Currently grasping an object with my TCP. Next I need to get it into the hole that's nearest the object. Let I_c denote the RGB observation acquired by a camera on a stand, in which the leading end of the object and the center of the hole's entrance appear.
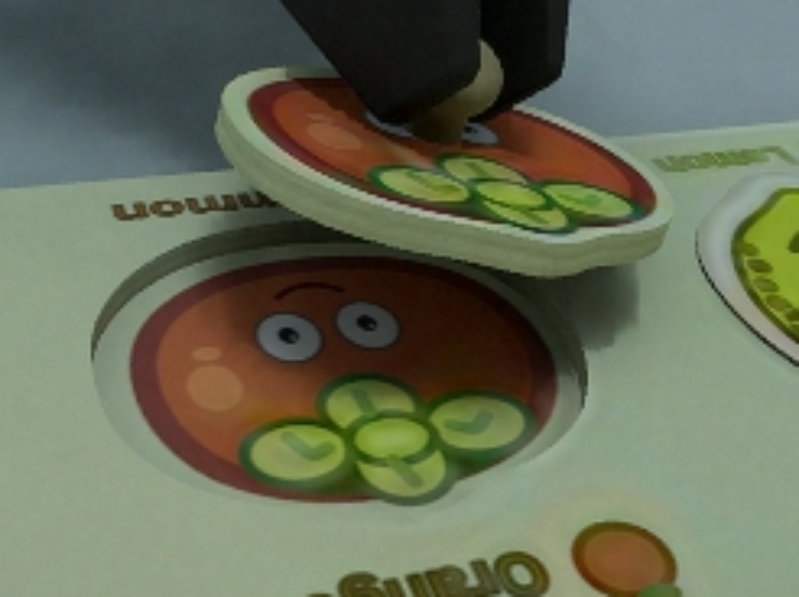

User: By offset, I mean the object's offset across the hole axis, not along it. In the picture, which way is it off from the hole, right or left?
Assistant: right

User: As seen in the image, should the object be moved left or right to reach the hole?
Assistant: Left

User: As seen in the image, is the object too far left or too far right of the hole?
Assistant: Too far right

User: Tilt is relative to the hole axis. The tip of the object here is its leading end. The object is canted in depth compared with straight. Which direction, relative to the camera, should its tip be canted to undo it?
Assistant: Away from the camera

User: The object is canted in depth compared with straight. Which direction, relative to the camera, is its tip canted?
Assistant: Toward the camera

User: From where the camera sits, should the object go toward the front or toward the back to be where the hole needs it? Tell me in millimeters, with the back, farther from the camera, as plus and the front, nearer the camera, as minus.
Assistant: -16 mm

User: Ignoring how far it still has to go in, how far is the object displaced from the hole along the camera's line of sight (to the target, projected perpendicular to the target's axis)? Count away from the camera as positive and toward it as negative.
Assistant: +16 mm

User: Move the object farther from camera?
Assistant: No

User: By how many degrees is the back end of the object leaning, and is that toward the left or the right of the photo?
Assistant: 7°, toward the right.
